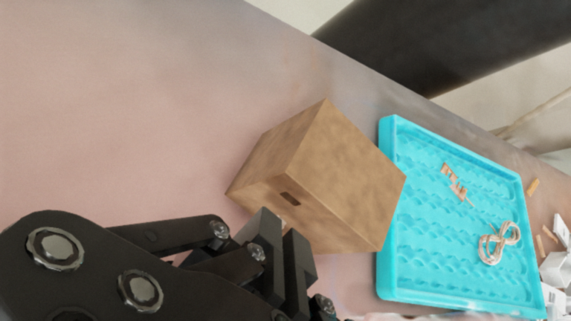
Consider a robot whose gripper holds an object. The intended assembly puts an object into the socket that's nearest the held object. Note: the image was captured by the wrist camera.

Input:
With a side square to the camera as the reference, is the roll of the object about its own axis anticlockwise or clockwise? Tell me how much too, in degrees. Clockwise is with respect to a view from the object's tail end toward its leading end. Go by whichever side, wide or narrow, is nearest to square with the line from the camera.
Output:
Unclear from this view: probably between 44° clockwise and 9° clockwise. I'd look again from closer, or from another side.
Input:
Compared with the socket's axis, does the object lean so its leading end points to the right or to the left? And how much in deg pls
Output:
5° right
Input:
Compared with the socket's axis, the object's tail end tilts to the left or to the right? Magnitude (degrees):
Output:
5° left
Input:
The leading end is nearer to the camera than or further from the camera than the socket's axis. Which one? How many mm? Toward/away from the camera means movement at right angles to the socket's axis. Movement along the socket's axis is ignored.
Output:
0.0 mm
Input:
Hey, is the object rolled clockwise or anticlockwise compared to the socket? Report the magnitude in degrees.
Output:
Unclear from this view: somewhere between 8° clockwise and 28° anticlockwise. A closer look or another angle would help.
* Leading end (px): (281, 218)
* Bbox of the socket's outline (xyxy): [278, 191, 302, 206]
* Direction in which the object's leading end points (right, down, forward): [0.50, -0.70, 0.50]
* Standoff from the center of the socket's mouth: 7.5 mm
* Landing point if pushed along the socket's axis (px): (291, 199)
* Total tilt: 5°
